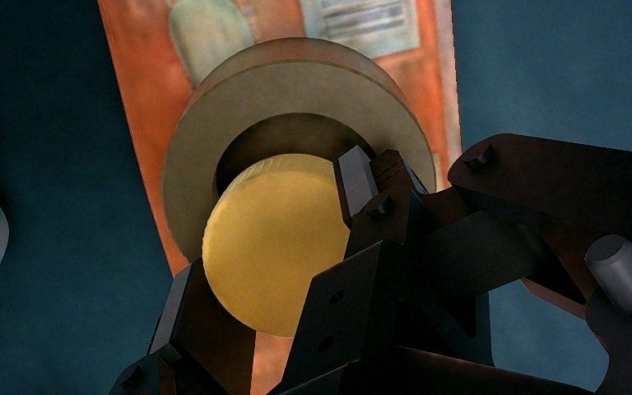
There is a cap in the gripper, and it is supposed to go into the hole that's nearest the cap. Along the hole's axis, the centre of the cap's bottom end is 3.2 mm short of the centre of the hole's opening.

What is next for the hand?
Tilt the cap's rear end 4° to the right and 8° away from the viewer, pivoting on its leading end. Shift the cap 0.9 mm to the right and 8.5 mm toward the viewer. Then push it straight in.
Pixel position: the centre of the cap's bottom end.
x=295, y=234
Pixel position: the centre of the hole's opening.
x=299, y=196
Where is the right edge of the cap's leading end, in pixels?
x=378, y=235
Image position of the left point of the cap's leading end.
x=214, y=233
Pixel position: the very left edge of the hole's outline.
x=211, y=196
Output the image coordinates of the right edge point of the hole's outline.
x=386, y=196
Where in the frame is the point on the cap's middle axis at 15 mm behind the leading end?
x=291, y=254
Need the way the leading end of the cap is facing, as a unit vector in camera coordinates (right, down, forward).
[0.04, -0.25, 0.97]
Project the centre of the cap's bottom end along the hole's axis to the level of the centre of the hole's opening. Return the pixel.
x=295, y=228
